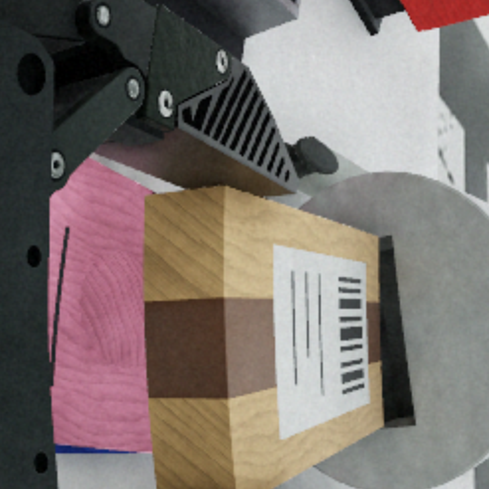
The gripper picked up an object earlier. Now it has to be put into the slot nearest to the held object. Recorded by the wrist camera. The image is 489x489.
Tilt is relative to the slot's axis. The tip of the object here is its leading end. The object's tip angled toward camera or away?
away

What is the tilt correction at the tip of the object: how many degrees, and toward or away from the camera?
10° toward the camera

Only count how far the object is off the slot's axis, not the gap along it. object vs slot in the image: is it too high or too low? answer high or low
high

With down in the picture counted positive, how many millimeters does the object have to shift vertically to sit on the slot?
1.6 mm

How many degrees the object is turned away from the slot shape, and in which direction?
6° clockwise

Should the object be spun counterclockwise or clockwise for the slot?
Counterclockwise

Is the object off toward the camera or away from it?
away

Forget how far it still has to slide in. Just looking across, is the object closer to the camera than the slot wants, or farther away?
farther away
